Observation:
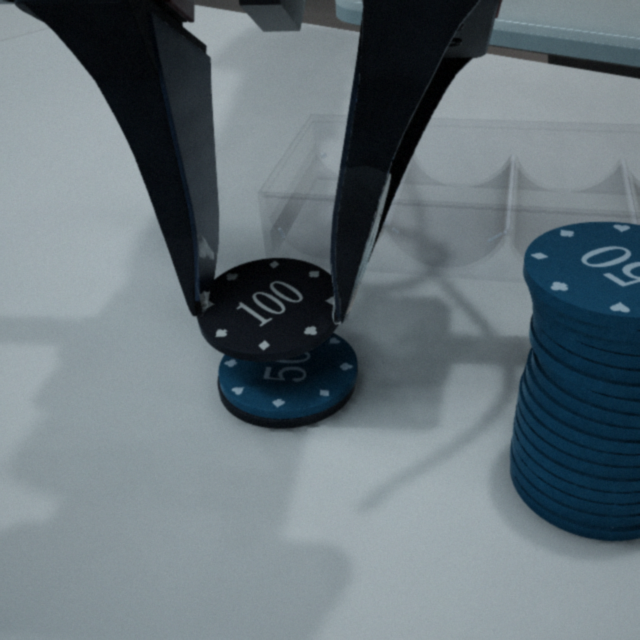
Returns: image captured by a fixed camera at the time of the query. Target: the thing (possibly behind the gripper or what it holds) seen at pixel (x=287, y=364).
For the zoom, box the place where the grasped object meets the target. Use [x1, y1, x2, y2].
[100, 210, 380, 490]
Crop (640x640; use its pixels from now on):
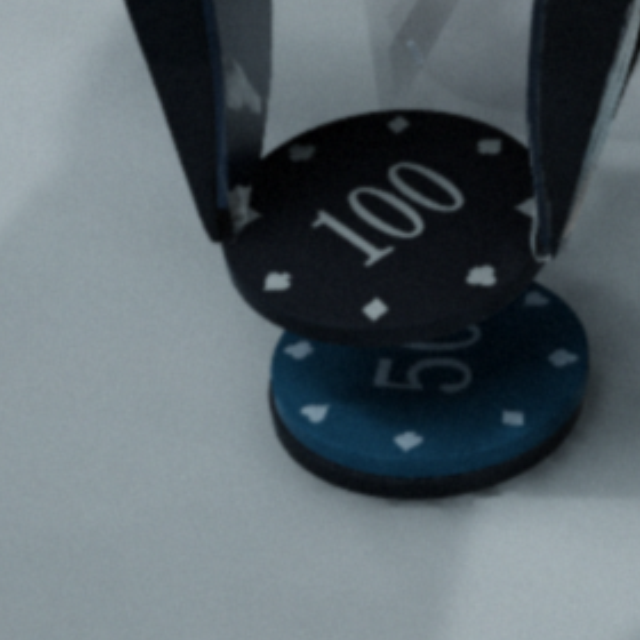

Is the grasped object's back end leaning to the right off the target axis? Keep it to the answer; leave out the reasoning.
no

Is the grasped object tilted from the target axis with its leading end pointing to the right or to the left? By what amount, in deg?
right, 2°

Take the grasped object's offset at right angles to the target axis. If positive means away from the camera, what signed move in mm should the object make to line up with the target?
-1.5 mm

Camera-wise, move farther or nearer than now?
Nearer

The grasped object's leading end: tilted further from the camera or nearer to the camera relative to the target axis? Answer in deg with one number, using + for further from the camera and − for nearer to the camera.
7

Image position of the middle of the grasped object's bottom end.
[390, 230]

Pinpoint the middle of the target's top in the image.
[429, 353]

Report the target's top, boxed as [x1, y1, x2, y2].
[270, 262, 588, 458]

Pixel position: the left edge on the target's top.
[268, 369]

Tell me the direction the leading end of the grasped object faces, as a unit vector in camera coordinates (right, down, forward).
[0.07, 0.74, 0.67]

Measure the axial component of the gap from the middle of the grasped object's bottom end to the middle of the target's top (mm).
17.2 mm

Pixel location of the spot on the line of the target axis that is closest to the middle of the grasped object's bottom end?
[418, 234]

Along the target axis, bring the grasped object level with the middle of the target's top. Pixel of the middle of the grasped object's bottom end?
[402, 348]
